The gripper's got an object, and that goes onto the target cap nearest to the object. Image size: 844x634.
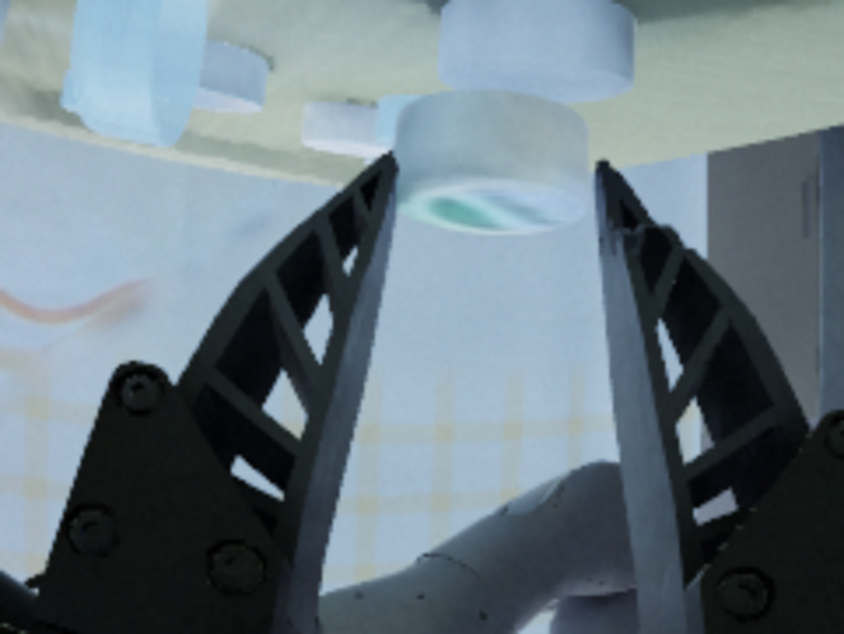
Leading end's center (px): (492, 128)
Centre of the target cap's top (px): (535, 87)
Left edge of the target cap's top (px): (437, 81)
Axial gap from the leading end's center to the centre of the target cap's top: 7.6 mm
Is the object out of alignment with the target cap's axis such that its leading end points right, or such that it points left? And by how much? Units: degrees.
Left, 1°
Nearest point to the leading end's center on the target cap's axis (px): (533, 130)
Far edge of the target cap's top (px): (532, 104)
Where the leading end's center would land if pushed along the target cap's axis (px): (495, 85)
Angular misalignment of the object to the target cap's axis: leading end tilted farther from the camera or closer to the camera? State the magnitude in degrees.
Farther, 14°
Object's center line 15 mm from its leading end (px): (488, 211)
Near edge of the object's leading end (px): (492, 87)
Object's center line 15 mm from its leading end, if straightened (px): (487, 215)
